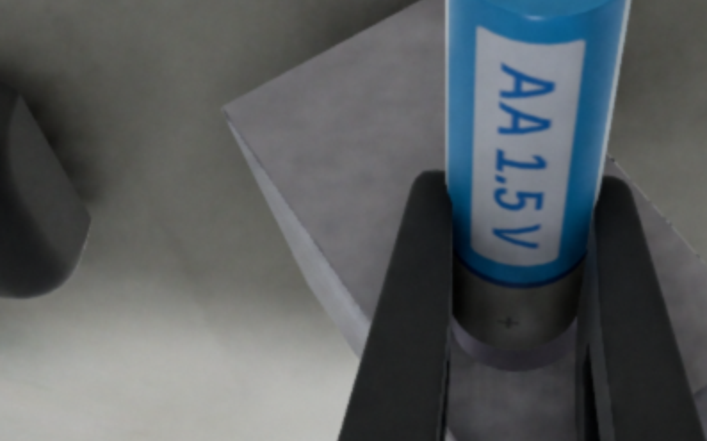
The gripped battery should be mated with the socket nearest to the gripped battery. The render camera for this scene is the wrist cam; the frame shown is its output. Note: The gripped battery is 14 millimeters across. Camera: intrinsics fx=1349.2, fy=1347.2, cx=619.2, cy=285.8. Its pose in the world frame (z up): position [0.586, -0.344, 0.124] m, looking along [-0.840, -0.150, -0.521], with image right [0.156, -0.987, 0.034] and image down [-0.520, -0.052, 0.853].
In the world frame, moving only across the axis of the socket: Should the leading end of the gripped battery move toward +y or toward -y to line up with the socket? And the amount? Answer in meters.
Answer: 0.000 m

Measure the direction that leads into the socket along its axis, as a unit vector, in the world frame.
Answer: [-0.98, -0.22, 0.00]

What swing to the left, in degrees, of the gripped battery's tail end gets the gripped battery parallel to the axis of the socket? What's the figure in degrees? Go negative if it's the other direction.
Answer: 10

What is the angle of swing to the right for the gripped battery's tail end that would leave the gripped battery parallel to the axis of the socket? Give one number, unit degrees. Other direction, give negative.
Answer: -10

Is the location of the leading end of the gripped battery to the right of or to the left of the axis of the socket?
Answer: left

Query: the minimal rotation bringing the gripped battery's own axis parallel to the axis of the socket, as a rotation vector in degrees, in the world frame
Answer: [0, 0, 10]

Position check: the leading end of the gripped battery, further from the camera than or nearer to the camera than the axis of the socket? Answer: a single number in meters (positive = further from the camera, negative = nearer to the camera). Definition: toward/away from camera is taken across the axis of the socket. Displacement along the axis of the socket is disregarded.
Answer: -0.002

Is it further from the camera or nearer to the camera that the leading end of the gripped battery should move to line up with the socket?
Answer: further

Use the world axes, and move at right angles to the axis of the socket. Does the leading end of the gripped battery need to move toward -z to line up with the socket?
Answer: yes

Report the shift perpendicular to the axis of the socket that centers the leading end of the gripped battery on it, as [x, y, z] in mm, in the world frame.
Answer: [0.1, -0.2, -2.0]
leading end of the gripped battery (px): (513, 300)
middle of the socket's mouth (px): (521, 307)
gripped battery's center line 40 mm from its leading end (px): (534, 39)
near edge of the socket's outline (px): (537, 369)
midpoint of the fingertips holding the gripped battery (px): (520, 193)
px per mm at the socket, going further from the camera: 7.9
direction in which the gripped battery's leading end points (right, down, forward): [-0.11, 0.53, 0.84]
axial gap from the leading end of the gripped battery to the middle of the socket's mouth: 0.005 m
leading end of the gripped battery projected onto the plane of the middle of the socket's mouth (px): (519, 323)
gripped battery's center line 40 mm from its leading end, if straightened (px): (449, 42)
